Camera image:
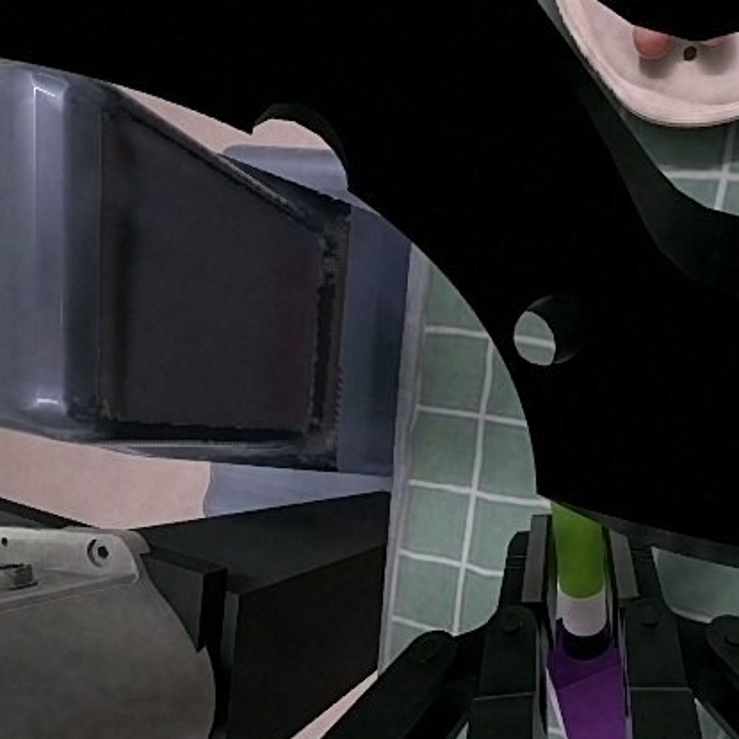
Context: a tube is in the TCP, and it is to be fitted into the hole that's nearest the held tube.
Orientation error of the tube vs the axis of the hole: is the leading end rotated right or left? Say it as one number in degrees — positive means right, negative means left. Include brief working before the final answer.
Leading end at (584, 620)
30 mm back along its center line: (579, 556)
If it were straight, that would be at (572, 556)
The difference has a component of 7.2 px right
At about 2.9 px/mm, that's 7.2 / 2.9 = 2.5 mm
Its back end leans asin(2.5 / 30) = 5° that way, so its leading end points left
Final answer: -5

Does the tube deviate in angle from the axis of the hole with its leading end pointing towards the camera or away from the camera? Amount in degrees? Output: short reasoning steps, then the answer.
Leading end at (584, 620)
30 mm back along its center line: (579, 556)
If it were straight, that would be at (572, 556)
The difference has a component of 1.0 px towards the camera
At about 1.74 px/mm, that's 1.0 / 1.74 = 0.6 mm
Its back end leans asin(0.6 / 30) = 1° that way, so its leading end points away from the camera
Final answer: Away, 1 degree

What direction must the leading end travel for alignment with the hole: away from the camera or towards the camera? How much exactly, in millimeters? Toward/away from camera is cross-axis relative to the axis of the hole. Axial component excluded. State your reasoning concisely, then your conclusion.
Leading end at (584, 620), hole at (586, 639)
Gap along the axis ≈ 3.0 mm
Pushed straight in, it lands at (585, 626)
Its miss has a component of 12.8 px away from the camera
Scale that way ≈ 2.03 px/mm
Offset = 12.8 / 2.03 = 6.3 mm
Final answer: Towards, 6.3 mm

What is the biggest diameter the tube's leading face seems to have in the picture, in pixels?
43 px

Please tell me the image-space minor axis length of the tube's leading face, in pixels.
32 px

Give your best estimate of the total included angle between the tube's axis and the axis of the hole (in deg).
5 degrees
